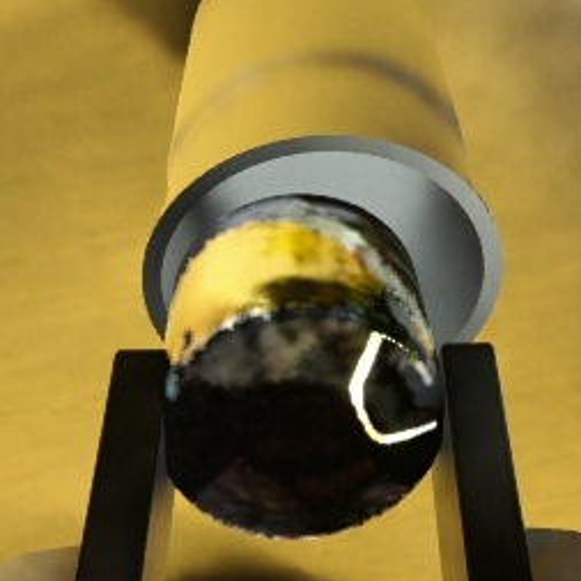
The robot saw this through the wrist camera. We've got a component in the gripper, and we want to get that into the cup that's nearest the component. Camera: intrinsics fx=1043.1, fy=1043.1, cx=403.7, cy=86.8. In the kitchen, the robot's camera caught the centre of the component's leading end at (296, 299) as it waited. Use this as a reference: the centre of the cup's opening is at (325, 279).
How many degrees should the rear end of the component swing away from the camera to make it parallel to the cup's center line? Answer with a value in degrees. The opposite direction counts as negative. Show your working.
Leading end at (296, 299)
30 mm back along its center line: (305, 435)
If it were straight, that would be at (300, 461)
The difference has a component of 23.6 px towards the camera
At about 5.26 px/mm, that's 23.6 / 5.26 = 4.5 mm
Its rear end leans asin(4.5 / 30) = 9° that way, so its leading end points away from the camera
=> 9

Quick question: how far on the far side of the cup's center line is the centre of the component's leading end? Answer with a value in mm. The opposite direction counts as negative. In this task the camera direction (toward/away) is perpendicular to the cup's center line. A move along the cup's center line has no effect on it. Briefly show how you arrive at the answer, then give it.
Leading end at (296, 299), cup at (325, 279)
Gap along the axis ≈ 7.7 mm
Pushed straight in, it lands at (295, 266)
Its miss has a component of 15.0 px towards the camera
Scale that way ≈ 4.74 px/mm
Offset = 15.0 / 4.74 = 3.2 mm
=> -3.2

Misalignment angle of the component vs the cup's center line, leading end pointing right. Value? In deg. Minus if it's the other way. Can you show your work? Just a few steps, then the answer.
Leading end at (296, 299)
30 mm back along its center line: (305, 435)
If it were straight, that would be at (300, 461)
The difference has a component of 6.7 px right
At about 7.87 px/mm, that's 6.7 / 7.87 = 0.9 mm
Its rear end leans asin(0.9 / 30) = 2° that way, so its leading end points left
=> -2
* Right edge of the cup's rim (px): (483, 270)
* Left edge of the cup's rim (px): (162, 288)
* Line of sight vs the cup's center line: 42°
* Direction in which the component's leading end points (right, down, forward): [-0.13, -0.39, 0.91]
